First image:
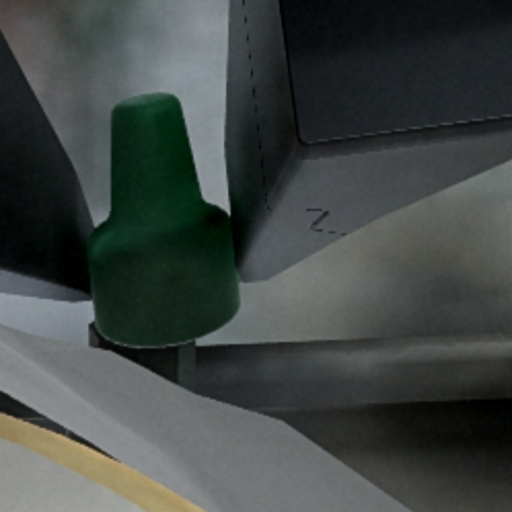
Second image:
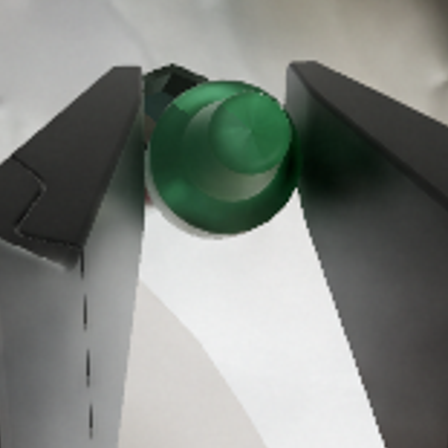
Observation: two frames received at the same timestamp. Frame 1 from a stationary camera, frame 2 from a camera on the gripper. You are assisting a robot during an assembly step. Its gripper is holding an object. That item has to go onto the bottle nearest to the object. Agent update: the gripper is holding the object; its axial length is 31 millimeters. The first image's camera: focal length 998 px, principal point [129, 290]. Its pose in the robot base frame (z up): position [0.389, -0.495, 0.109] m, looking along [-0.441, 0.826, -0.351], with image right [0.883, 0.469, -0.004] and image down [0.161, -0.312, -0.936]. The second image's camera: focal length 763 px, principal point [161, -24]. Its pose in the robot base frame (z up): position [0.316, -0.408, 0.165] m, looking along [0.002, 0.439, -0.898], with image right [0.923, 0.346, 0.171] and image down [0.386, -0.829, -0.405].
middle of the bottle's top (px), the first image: [141, 325]
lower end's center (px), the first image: [169, 318]
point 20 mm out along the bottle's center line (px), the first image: [141, 196]
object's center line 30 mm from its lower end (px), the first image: [134, 105]
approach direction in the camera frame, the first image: [0.00, 0.94, 0.35]
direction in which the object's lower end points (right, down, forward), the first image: [0.16, 0.91, 0.37]
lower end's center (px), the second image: [214, 166]
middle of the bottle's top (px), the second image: [173, 112]
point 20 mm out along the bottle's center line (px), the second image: [202, 75]
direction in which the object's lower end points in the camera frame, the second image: [-0.02, 0.37, 0.93]
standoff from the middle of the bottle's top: 5.1 mm
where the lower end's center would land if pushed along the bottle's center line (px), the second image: [206, 172]
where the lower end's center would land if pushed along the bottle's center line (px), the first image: [169, 351]
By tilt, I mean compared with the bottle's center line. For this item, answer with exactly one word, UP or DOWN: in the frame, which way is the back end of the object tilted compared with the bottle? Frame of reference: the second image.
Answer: DOWN
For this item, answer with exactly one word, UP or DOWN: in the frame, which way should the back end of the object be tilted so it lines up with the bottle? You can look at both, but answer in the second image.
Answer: UP
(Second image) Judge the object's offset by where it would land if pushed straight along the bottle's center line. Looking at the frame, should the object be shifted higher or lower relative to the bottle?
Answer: Higher
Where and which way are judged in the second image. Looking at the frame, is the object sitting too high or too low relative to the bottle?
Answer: Too low
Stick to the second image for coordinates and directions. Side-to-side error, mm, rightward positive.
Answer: 4.9 mm
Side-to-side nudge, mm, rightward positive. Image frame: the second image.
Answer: -4.9 mm
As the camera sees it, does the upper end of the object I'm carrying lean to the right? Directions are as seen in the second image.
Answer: No
